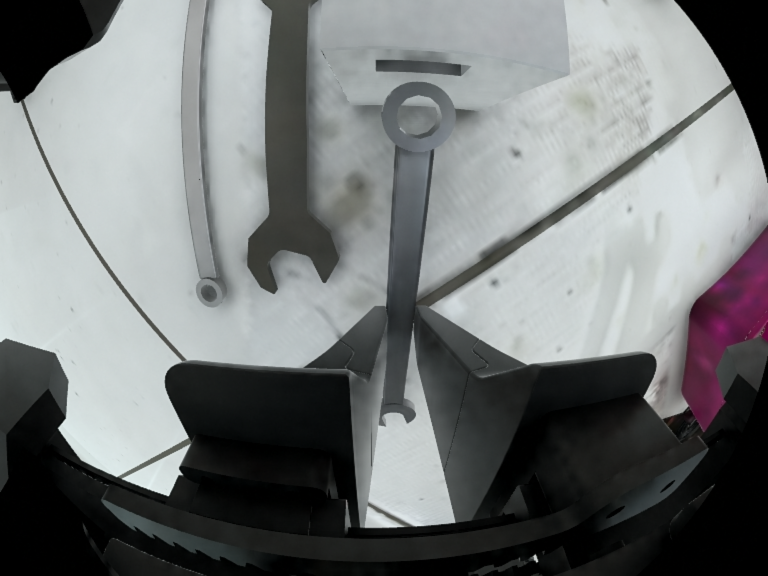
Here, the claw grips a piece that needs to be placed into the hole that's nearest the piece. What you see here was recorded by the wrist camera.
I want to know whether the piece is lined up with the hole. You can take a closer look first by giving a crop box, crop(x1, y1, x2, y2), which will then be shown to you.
crop(200, 0, 520, 320)
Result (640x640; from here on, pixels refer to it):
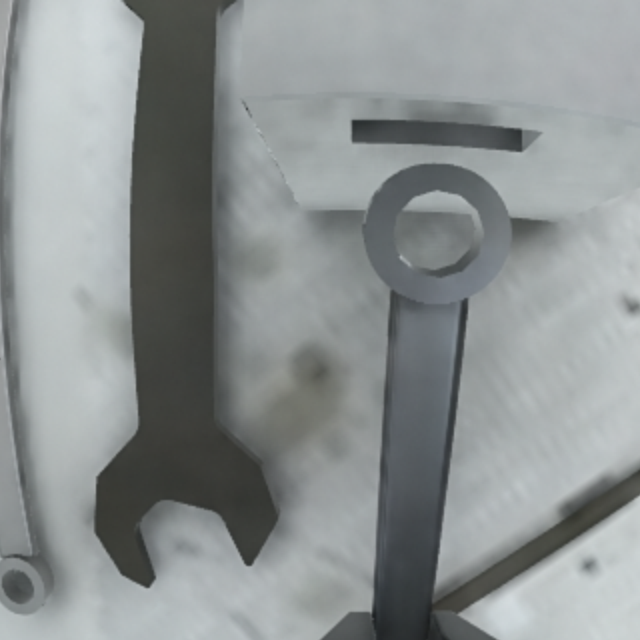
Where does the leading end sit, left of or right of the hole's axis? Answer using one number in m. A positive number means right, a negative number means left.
-0.0004
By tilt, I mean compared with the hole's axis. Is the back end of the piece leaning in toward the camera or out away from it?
away
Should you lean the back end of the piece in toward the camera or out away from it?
toward
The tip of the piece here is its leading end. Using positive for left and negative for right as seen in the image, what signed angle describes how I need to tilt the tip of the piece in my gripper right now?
3°
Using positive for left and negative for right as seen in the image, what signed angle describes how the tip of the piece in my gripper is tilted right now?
-3°
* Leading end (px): [440, 163]
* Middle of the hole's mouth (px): [443, 134]
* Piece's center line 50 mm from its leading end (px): [415, 513]
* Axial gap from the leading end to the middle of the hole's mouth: 0.0039 m
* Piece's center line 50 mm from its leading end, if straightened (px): [431, 553]
